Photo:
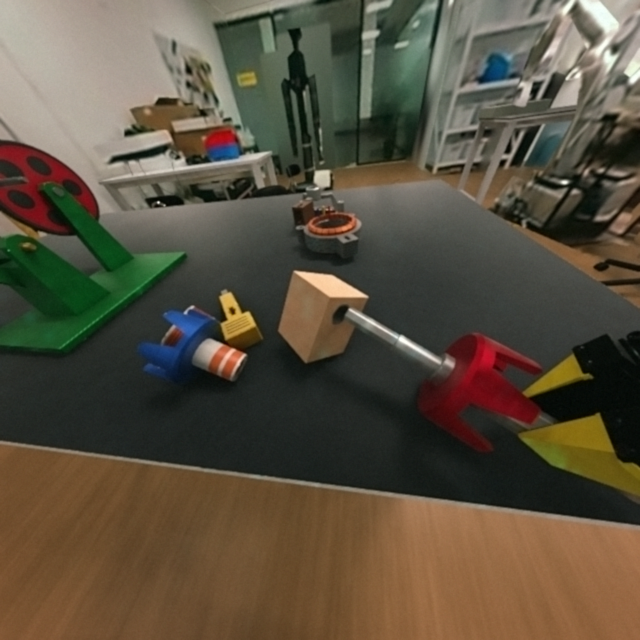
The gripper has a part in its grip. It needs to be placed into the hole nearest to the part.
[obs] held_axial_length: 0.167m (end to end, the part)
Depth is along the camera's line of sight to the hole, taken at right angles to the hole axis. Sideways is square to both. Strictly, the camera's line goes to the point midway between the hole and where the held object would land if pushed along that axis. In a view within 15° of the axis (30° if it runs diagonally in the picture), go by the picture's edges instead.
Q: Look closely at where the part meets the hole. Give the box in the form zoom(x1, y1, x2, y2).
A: zoom(300, 270, 400, 370)
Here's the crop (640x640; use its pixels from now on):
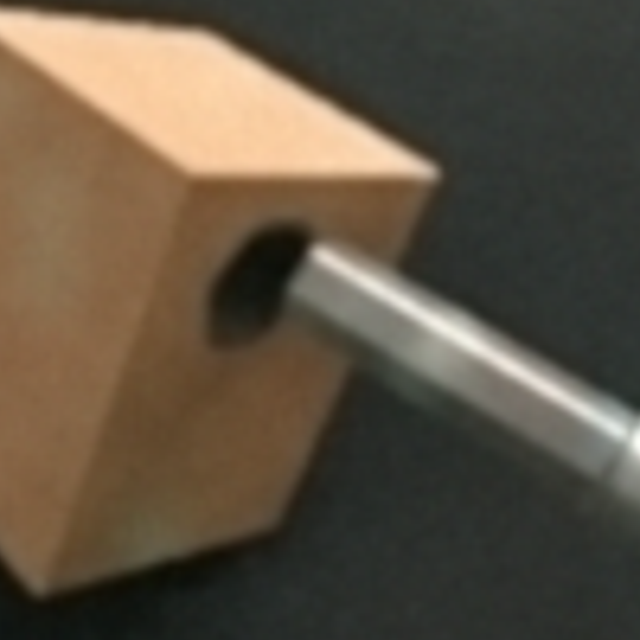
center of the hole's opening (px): (260, 285)
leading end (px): (302, 276)
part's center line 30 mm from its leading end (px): (542, 421)
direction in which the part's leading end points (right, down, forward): [-0.80, -0.52, 0.31]
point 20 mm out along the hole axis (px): (386, 380)
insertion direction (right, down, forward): [-0.61, -0.52, 0.60]
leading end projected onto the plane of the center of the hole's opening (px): (275, 257)
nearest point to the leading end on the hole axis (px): (285, 304)
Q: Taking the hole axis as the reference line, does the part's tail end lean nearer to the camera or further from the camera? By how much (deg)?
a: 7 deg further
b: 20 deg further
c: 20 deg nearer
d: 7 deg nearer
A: b
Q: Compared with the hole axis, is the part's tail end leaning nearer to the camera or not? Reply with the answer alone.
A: no
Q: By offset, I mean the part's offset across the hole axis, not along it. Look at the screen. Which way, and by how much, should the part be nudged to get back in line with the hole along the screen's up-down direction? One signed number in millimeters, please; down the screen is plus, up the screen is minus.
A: +3.6 mm
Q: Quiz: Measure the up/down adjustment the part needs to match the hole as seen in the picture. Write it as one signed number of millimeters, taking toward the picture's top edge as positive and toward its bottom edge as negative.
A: -3.6 mm
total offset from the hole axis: 3.7 mm
